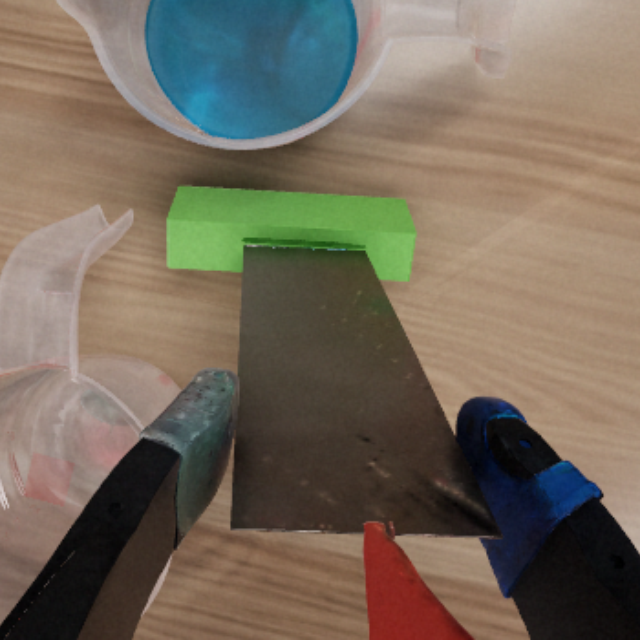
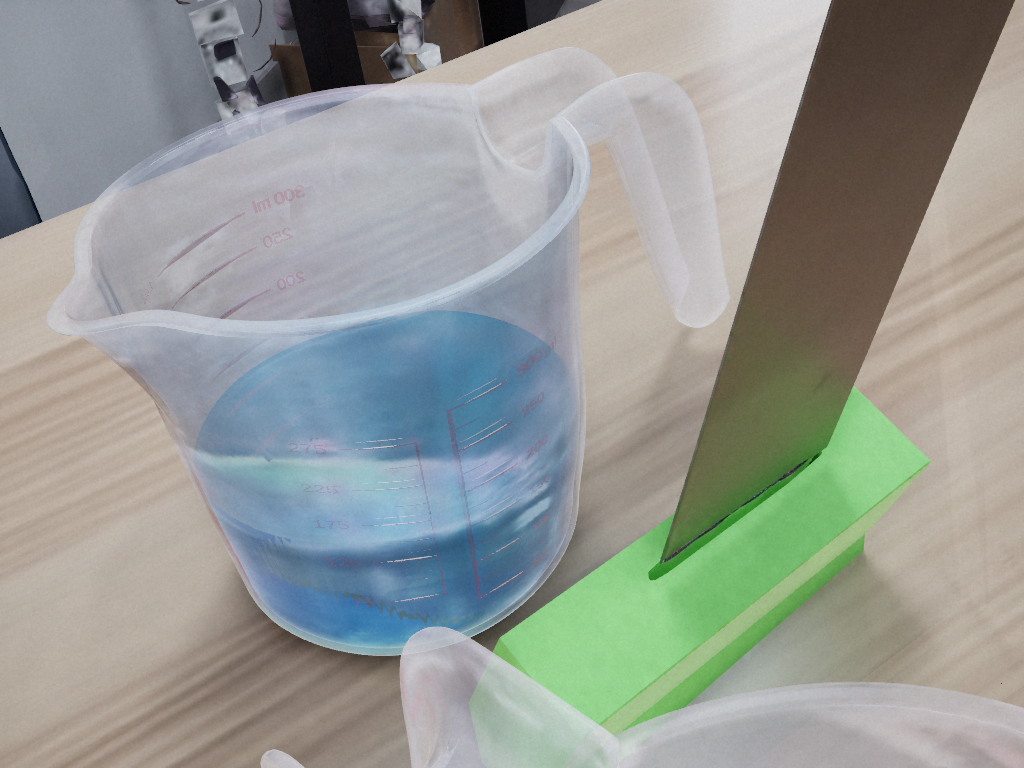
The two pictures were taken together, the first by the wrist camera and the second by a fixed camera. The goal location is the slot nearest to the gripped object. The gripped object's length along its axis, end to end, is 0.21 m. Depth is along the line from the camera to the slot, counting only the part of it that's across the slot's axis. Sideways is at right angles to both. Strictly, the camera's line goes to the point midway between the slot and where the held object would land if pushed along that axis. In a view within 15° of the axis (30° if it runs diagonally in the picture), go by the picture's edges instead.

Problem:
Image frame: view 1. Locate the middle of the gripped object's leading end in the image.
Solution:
(304, 247)
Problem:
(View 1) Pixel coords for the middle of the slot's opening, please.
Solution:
(304, 243)
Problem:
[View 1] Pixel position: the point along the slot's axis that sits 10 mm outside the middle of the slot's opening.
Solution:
(304, 256)
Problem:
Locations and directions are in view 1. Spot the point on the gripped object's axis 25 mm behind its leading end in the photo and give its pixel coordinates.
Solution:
(311, 270)
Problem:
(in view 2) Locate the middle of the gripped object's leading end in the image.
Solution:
(746, 504)
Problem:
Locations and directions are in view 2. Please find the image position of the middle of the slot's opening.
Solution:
(739, 511)
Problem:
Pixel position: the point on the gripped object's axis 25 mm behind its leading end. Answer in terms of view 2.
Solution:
(785, 403)
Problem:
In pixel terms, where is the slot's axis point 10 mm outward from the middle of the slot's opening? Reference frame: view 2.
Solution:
(759, 483)
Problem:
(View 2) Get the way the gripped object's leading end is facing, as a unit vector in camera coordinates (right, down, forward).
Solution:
[-0.12, 0.71, 0.69]
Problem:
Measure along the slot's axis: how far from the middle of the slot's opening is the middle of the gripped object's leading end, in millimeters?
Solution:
2.9 mm
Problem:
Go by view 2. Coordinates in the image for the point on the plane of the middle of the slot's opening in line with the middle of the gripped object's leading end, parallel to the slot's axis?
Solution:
(740, 512)
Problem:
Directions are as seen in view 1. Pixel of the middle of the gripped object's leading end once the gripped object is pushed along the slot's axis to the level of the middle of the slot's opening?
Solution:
(304, 244)
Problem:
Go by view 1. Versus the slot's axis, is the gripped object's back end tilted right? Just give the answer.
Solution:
Yes
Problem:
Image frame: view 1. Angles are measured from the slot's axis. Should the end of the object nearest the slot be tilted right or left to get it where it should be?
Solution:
right
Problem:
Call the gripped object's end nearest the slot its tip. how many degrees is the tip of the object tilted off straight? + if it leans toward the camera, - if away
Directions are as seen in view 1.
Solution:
-11°
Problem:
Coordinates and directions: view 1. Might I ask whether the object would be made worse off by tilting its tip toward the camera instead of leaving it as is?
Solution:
No
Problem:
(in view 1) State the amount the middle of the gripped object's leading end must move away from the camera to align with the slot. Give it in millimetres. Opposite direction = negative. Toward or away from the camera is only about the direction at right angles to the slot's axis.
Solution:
-0.3
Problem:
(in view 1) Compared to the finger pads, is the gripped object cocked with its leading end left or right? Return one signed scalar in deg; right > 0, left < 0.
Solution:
-4
